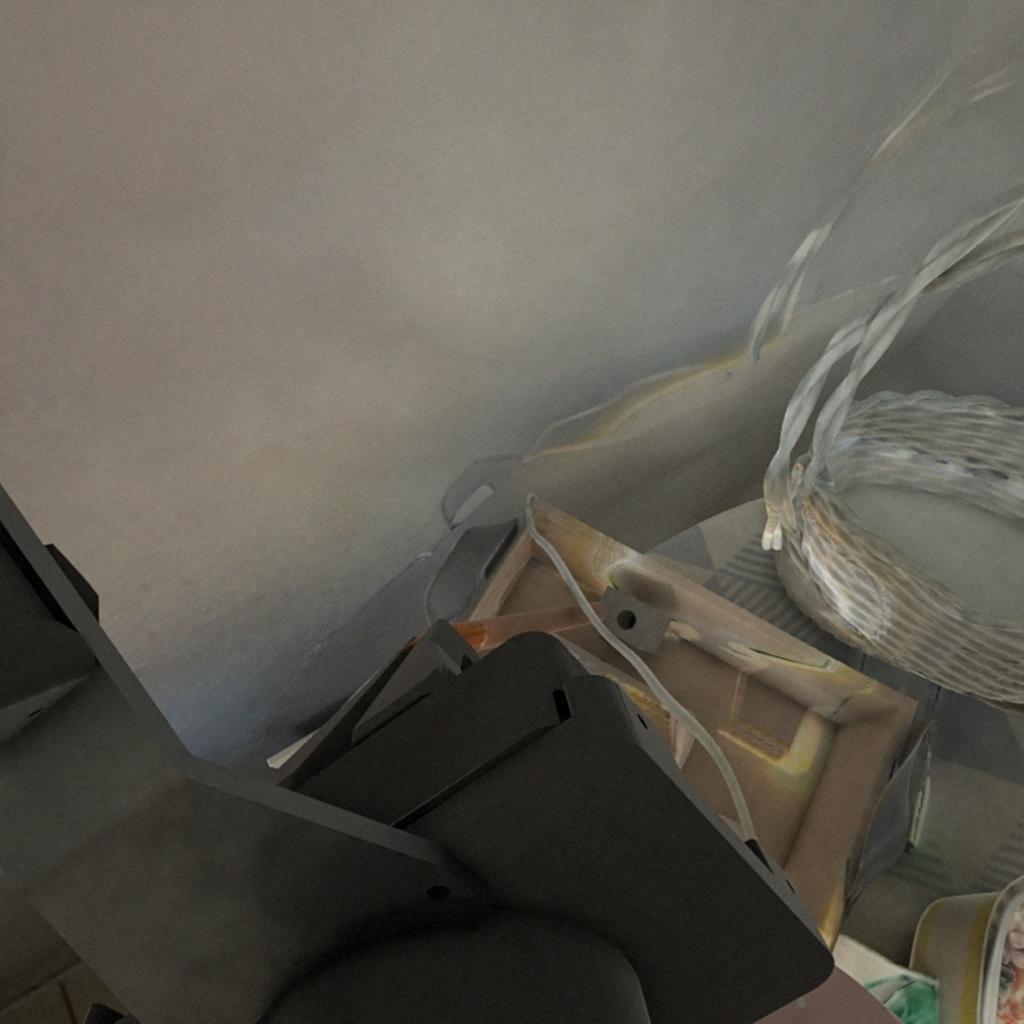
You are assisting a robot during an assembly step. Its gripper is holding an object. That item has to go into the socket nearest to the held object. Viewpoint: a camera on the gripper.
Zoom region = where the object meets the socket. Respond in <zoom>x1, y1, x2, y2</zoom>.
<zoom>550, 560, 650, 660</zoom>
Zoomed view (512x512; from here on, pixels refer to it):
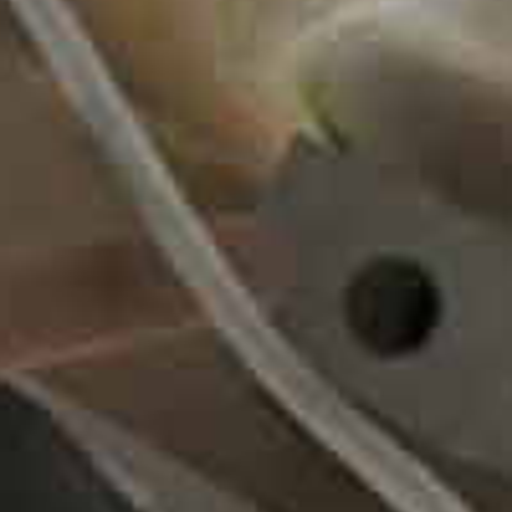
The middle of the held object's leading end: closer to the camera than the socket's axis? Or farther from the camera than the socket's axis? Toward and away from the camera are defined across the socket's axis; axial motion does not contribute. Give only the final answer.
farther
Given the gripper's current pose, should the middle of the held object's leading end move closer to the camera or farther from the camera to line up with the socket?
closer
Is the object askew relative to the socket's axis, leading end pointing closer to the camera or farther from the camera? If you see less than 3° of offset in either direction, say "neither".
farther
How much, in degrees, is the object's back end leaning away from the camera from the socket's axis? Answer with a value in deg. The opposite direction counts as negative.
-10
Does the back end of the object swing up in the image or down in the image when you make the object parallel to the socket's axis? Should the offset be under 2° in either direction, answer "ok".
up
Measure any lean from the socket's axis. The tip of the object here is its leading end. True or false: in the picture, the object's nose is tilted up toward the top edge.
True
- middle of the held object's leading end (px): (243, 263)
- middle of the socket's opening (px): (390, 306)
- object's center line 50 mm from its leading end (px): (72, 297)
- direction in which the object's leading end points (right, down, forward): [0.39, 0.07, 0.92]
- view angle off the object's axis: 17°
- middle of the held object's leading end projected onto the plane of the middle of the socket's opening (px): (358, 303)
